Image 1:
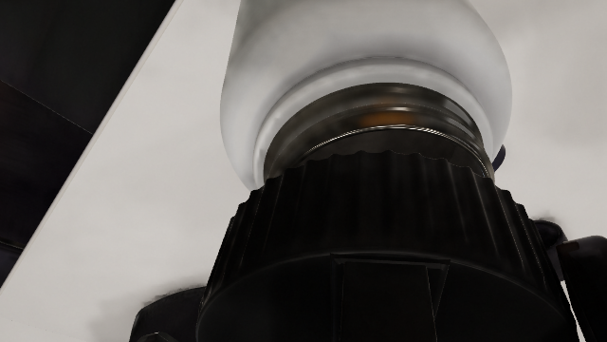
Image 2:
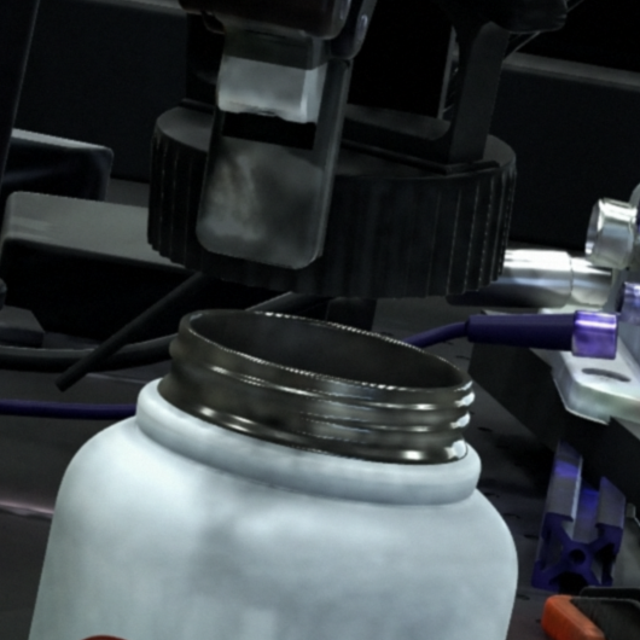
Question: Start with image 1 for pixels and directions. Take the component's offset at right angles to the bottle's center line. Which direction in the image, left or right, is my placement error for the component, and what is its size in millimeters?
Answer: Left, 3 mm
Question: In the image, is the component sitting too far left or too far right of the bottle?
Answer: Left
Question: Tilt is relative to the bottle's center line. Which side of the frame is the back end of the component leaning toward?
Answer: Left
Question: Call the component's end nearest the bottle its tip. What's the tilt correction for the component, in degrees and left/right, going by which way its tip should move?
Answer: 6° left
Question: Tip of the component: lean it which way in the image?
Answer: Left
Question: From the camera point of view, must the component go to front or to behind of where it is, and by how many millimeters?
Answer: To behind, 3 mm
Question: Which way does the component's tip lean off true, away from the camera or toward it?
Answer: Away
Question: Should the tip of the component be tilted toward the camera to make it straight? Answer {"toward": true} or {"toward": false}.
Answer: {"toward": true}
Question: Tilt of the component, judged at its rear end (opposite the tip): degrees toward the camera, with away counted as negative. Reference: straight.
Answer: 4°
